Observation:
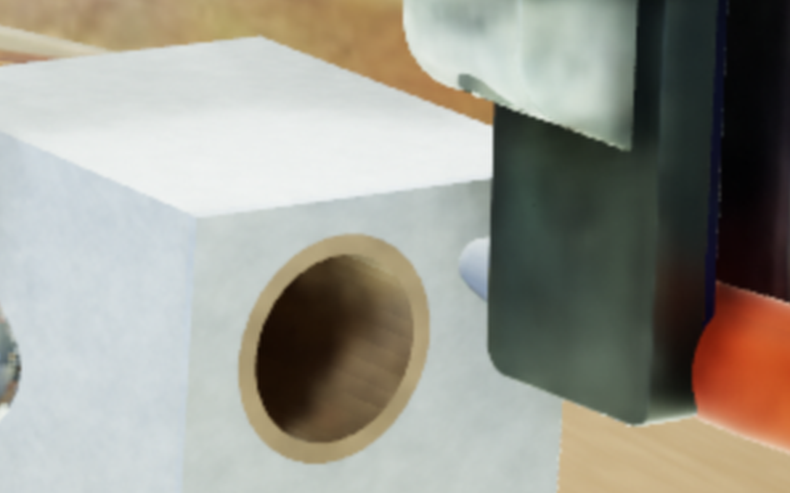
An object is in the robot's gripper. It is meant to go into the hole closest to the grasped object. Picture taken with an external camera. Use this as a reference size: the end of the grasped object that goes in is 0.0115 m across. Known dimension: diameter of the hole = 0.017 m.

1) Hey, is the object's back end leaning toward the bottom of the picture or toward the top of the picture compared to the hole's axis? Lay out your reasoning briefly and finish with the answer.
Leading end at (475, 262)
30 mm back along its center line: (696, 339)
If it were straight, that would be at (695, 354)
The difference has a component of 13.5 px toward the top of the picture
At about 12.11 px/mm, that's 13.5 / 12.11 = 1.1 mm
Its back end leans asin(1.1 / 30) = 2° that way, so its leading end points toward the bottom of the picture
Answer: up
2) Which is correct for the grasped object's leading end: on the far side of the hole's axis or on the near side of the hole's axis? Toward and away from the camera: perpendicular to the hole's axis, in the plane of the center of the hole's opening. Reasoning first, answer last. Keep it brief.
Leading end at (475, 262), hole at (335, 349)
Gap along the axis ≈ 5.0 mm
Pushed straight in, it lands at (440, 247)
Its miss has a component of 56.1 px to the far side
Scale that way ≈ 8.79 px/mm
Offset = 56.1 / 8.79 = 6.4 mm
Answer: far side
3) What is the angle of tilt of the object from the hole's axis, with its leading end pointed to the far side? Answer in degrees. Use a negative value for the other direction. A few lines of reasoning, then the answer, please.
Leading end at (475, 262)
30 mm back along its center line: (696, 339)
If it were straight, that would be at (695, 354)
The difference has a component of 4.6 px to the near side
At about 8.86 px/mm, that's 4.6 / 8.86 = 0.5 mm
Its back end leans asin(0.5 / 30) = 1° that way, so its leading end points to the far side
Answer: 1
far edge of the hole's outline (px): (403, 378)
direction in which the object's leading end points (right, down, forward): [-0.58, -0.20, 0.79]
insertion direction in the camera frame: [-0.58, -0.24, 0.78]
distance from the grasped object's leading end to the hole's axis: 13.3 mm
